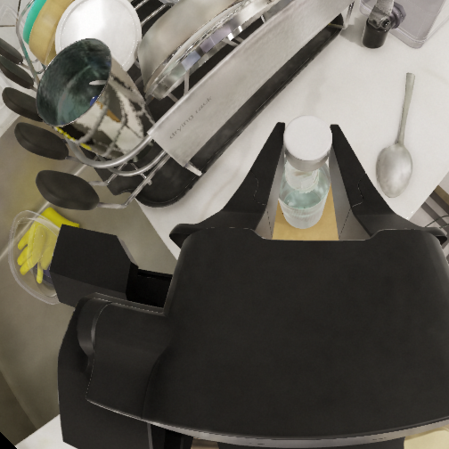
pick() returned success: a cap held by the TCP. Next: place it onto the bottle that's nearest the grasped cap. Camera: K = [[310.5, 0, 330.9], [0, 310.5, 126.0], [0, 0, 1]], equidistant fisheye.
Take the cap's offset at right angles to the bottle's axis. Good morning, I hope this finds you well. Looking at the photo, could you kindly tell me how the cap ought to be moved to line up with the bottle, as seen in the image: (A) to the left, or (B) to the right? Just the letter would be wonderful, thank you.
A

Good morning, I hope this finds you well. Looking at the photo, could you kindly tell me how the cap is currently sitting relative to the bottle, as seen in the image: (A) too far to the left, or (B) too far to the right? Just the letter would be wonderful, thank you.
B

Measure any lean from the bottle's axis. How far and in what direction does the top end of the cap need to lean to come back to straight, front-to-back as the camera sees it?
4° away from the camera

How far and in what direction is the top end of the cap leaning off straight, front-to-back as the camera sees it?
4° toward the camera

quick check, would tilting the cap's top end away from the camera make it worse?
no

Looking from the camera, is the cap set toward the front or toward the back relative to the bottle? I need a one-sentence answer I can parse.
It is set toward the back.

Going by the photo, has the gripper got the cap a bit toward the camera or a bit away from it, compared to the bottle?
A bit away from the camera, 5.0 mm.

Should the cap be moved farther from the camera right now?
No
